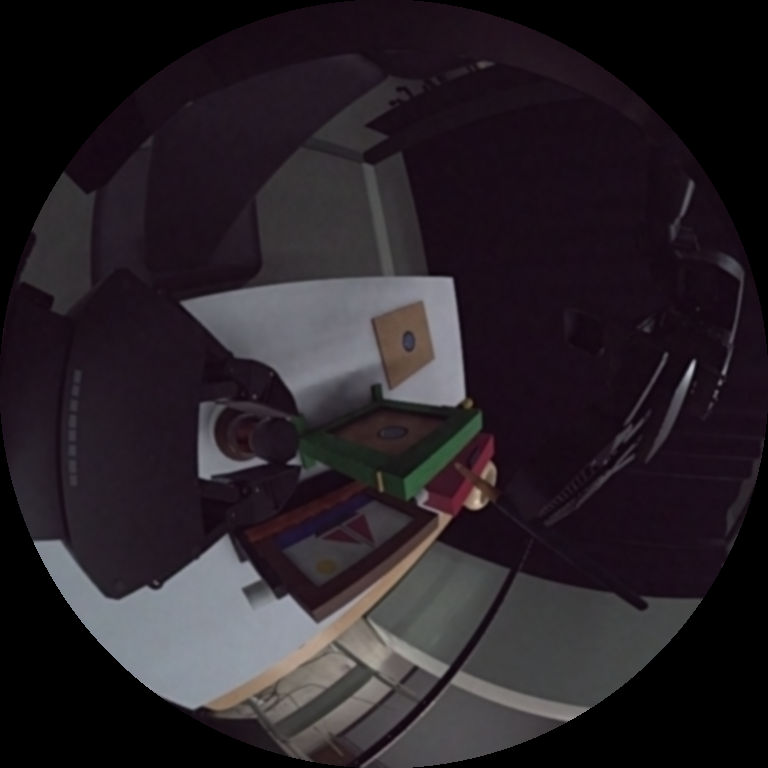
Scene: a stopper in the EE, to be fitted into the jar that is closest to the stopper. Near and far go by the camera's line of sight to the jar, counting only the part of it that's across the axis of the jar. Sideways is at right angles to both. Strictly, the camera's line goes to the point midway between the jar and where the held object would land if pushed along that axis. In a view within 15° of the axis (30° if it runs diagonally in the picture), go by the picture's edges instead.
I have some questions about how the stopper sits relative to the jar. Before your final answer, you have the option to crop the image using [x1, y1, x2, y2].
[200, 390, 300, 490]
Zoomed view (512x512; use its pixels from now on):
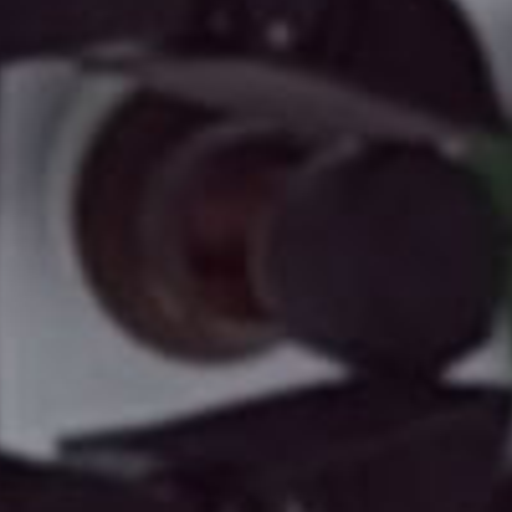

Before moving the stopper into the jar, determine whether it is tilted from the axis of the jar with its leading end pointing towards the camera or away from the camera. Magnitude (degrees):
8° towards

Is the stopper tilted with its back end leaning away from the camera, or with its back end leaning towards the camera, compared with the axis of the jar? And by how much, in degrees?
8° away

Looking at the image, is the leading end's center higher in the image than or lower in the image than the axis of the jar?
Higher

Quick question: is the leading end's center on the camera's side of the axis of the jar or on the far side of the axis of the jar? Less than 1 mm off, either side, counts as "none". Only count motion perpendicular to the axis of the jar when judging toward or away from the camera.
Far side

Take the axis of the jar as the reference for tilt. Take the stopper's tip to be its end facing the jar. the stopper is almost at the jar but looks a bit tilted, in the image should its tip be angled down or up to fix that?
its tip should be angled up.

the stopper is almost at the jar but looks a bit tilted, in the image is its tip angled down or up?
its tip is angled down.

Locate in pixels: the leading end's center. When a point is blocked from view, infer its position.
[299, 258]

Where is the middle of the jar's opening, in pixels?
[261, 244]

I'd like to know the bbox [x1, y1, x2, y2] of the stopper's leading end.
[245, 189, 350, 327]

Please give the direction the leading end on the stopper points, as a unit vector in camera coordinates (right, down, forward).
[-0.91, 0.13, 0.40]

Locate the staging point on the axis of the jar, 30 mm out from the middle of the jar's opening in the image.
[336, 296]

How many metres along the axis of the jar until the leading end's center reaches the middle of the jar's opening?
0.010 m

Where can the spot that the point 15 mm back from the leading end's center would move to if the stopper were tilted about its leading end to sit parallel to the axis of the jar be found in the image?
[338, 285]

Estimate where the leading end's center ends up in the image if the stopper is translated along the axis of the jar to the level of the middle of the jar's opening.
[275, 242]
